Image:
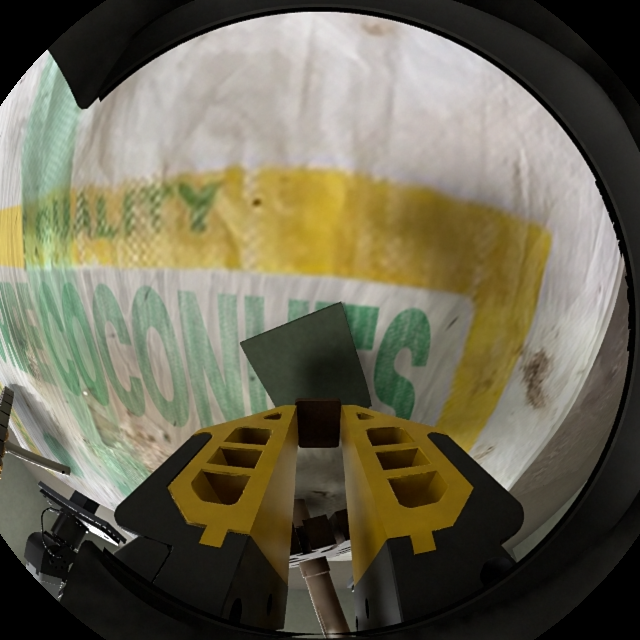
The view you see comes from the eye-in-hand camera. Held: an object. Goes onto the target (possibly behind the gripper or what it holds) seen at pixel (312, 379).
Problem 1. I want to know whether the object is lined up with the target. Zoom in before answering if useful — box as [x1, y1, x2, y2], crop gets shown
[190, 260, 420, 490]
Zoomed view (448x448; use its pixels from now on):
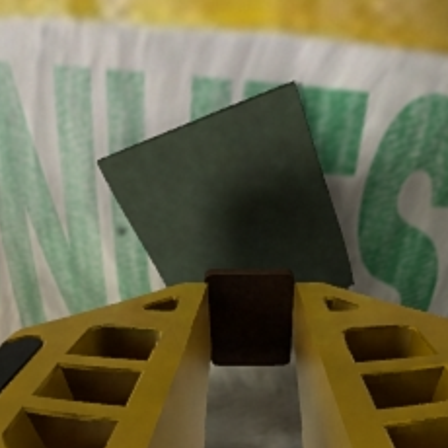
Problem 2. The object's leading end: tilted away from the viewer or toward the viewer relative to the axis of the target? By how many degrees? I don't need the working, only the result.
Away, 3°
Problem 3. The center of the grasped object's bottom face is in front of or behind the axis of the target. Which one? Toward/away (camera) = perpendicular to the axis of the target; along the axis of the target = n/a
Behind
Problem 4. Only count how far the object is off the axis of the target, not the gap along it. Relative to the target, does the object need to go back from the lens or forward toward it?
Forward toward the lens, 1.9 mm.
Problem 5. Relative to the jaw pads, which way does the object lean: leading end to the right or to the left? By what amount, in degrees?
Unclear from this view: probably between 24° left and 20° right. A closer look or another angle would help.
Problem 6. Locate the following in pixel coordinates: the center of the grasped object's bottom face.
[250, 317]
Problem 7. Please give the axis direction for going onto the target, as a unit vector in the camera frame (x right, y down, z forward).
[0.00, -0.38, 0.93]
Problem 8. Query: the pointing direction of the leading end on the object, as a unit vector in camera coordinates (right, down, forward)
[0.00, -0.33, 0.94]
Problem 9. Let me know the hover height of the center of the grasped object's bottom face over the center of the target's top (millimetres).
26.0 mm
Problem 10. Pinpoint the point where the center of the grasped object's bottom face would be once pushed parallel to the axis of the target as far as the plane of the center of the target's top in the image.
[250, 239]
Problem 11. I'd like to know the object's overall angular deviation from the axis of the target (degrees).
3°
